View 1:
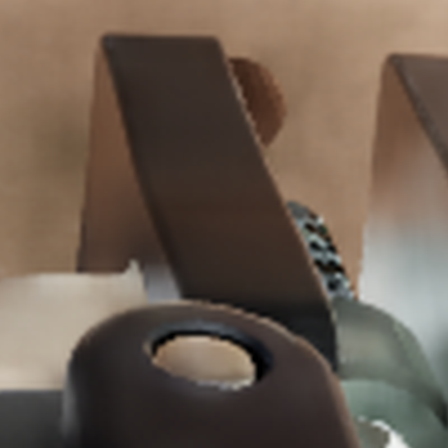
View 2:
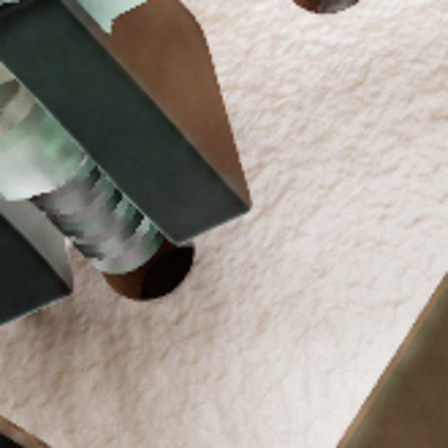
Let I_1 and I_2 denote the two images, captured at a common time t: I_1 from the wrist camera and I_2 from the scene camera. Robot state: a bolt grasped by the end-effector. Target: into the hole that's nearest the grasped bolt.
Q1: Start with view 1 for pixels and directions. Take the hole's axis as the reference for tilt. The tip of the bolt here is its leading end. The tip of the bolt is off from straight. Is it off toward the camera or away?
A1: away

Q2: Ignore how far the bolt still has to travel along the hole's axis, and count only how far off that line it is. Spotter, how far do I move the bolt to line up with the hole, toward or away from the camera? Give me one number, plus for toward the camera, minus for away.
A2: +3 mm
